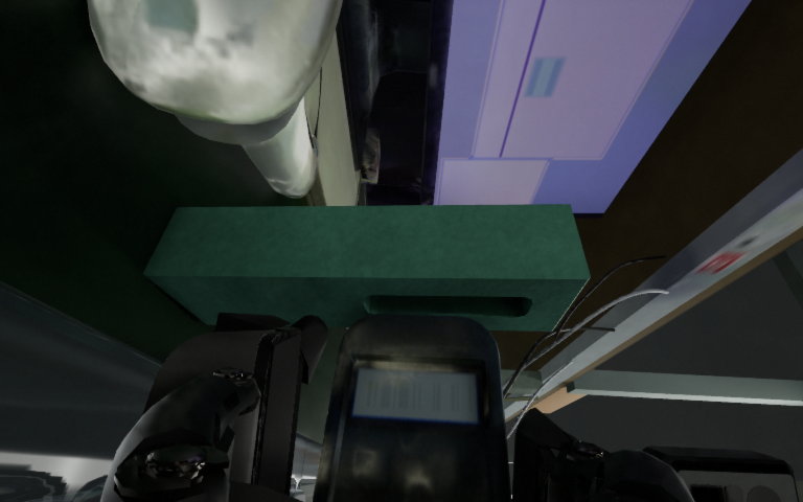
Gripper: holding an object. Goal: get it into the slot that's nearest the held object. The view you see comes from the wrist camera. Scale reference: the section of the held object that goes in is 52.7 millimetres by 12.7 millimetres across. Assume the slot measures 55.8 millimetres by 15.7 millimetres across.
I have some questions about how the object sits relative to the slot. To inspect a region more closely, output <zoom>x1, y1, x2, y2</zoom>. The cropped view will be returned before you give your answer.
<zoom>220, 162, 560, 502</zoom>
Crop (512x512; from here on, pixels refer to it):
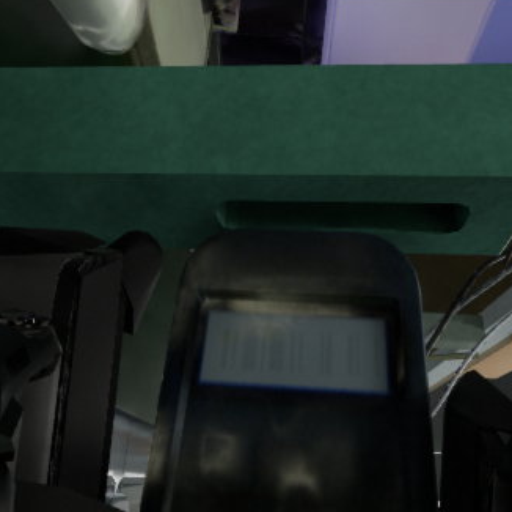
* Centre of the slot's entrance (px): (339, 218)
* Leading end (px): (300, 235)
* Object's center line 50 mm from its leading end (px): (288, 484)
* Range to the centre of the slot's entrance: 12.6 cm
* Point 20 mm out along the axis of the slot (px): (341, 307)
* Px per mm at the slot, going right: 4.5
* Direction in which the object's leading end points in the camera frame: [0.07, -0.81, 0.58]
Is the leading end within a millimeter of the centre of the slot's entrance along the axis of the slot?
Yes
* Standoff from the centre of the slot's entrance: 1 mm
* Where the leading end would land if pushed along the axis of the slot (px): (300, 232)
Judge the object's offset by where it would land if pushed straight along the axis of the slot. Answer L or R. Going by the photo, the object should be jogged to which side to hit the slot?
R
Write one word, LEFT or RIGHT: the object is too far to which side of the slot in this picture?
LEFT
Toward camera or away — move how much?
8 mm toward the camera.
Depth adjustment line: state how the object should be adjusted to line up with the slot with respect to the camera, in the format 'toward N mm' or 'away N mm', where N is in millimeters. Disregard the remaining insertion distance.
toward 8 mm
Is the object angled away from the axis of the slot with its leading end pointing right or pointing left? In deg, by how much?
Right, 1.3°
